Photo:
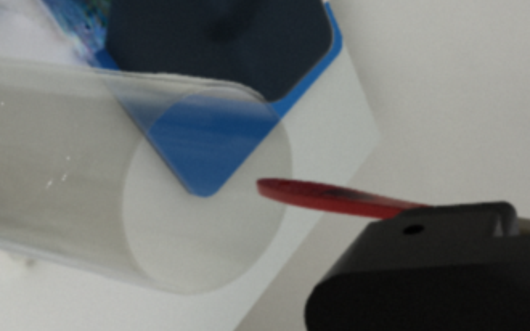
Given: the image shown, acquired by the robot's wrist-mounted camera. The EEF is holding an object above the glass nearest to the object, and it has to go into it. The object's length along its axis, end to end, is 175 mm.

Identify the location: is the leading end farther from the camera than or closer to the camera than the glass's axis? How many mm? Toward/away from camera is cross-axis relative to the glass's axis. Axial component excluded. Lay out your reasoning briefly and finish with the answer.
Leading end at (259, 185), glass at (218, 189)
Gap along the axis ≈ 27.7 mm
Pushed straight in, it lands at (195, 173)
Its miss has a component of 26.5 px closer to the camera
Scale that way ≈ 2.09 px/mm
Offset = 26.5 / 2.09 = 12.7 mm
So: closer, 12.7 mm
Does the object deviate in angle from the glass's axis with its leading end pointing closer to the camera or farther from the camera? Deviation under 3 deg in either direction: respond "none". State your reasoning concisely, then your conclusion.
If it were straight, the object would be seen about 50° from end-on
It's seen about 36° from end-on
Its back end leans 50 - 36 = 14° closer to the camera, so its leading end points farther from the camera
So: farther
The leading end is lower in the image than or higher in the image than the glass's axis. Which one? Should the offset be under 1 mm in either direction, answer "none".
higher
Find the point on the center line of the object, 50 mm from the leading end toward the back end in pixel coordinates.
(358, 203)
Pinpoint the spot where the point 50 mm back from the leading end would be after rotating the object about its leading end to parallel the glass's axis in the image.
(382, 208)
